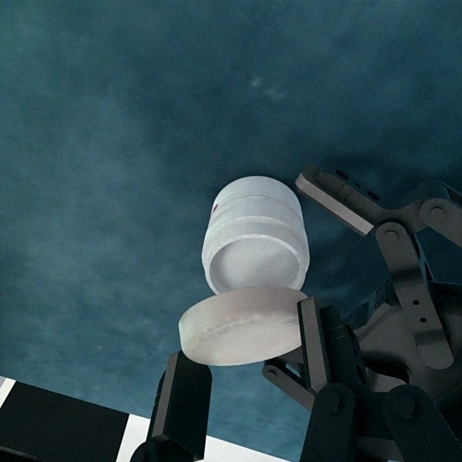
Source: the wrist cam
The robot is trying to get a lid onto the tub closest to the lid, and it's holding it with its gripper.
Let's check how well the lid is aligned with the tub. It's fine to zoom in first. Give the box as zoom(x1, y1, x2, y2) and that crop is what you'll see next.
zoom(120, 200, 350, 430)
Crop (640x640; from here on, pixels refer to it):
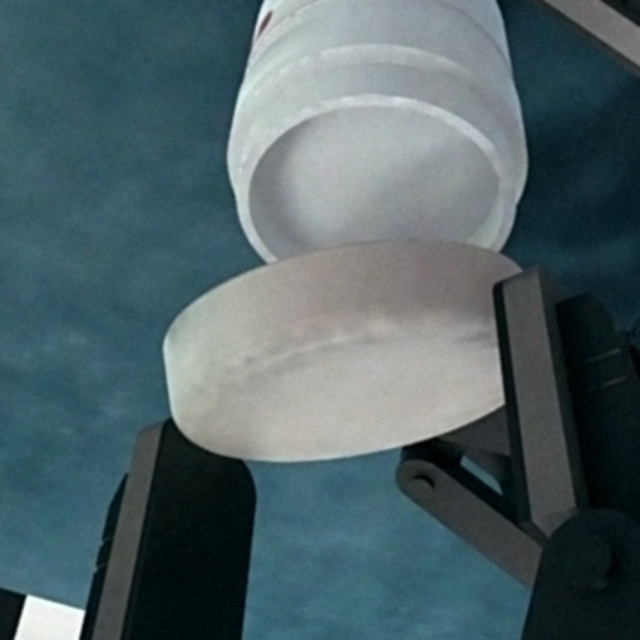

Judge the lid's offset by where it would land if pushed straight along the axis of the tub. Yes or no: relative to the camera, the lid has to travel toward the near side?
Yes

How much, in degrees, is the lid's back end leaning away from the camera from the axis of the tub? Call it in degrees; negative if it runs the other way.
20

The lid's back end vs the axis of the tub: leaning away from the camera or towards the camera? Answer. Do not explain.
Away

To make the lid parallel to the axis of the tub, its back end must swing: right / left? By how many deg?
Left, 13 degrees

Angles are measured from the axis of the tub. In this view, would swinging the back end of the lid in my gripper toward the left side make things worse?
No

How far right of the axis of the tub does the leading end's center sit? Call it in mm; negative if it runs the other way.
-3.5

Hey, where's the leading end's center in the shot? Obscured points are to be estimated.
(347, 324)

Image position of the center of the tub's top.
(374, 207)

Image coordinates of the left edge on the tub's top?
(236, 201)

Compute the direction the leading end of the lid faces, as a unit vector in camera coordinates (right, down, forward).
[-0.16, -0.81, 0.57]

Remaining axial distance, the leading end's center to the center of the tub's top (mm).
16.1 mm

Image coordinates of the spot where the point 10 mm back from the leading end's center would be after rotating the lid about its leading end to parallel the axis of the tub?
(344, 377)

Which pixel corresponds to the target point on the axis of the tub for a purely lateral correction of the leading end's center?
(372, 282)

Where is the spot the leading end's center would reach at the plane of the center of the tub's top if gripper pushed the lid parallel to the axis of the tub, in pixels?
(351, 249)
